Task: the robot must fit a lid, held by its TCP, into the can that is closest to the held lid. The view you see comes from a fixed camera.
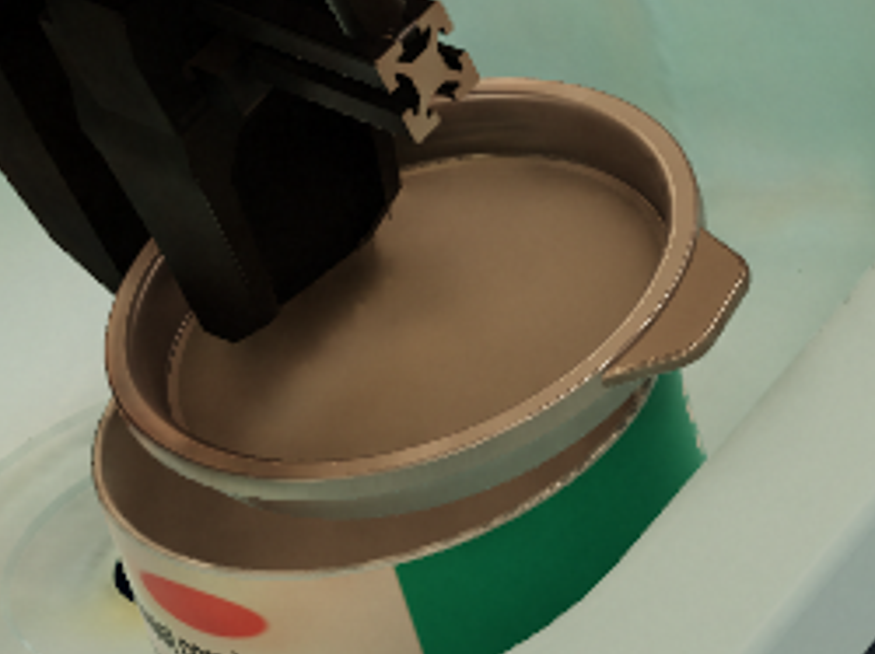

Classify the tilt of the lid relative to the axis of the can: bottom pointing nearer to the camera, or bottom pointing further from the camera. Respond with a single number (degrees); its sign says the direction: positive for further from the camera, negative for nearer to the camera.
3.0
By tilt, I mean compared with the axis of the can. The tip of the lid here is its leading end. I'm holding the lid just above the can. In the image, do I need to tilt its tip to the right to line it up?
No
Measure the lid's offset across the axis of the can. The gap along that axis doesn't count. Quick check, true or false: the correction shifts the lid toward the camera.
False
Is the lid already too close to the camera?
Yes
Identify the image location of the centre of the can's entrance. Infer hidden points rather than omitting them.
(375, 389)
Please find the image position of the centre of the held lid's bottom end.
(423, 337)
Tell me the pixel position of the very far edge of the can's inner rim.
(329, 244)
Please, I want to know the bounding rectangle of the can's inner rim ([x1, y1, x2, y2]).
[103, 221, 652, 569]
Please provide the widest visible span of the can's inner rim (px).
571 px
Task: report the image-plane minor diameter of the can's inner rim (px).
313 px
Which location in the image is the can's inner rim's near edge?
(425, 545)
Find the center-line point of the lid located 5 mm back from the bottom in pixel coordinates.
(408, 300)
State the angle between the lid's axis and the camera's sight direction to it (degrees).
53.9°
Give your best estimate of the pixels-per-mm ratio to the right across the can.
9.9
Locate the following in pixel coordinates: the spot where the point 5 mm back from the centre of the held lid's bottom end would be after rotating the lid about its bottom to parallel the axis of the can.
(410, 297)
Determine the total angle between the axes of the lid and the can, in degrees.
4.0°
